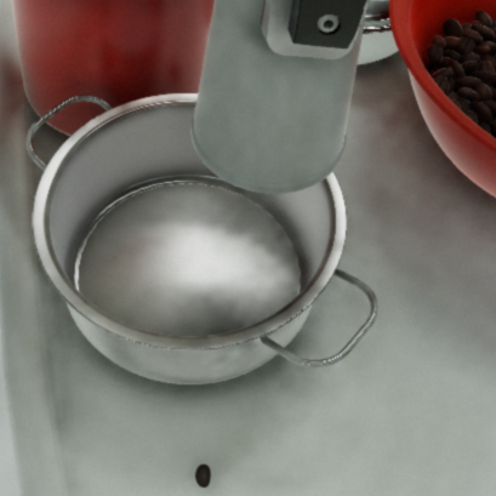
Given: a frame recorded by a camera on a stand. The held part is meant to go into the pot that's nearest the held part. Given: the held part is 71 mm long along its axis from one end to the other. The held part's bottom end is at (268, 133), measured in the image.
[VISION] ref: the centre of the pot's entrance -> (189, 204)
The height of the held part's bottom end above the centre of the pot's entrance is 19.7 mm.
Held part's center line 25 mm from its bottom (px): (278, 72)
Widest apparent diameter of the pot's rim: 289 px
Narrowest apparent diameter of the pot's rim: 233 px
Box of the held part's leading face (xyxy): [190, 79, 344, 195]
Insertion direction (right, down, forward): [-0.24, 0.62, 0.74]
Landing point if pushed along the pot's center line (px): (262, 175)
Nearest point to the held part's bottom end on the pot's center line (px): (190, 163)

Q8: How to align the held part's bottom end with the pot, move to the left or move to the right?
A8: Left

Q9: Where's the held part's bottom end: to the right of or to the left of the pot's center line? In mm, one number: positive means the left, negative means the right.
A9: -22

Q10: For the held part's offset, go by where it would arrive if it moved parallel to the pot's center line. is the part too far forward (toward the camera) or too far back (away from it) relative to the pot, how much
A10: too far back, 14 mm

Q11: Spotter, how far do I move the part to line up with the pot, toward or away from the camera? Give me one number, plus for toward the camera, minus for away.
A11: +14 mm

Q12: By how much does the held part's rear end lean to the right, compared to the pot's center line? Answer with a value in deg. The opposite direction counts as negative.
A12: 0
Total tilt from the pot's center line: 1 degree
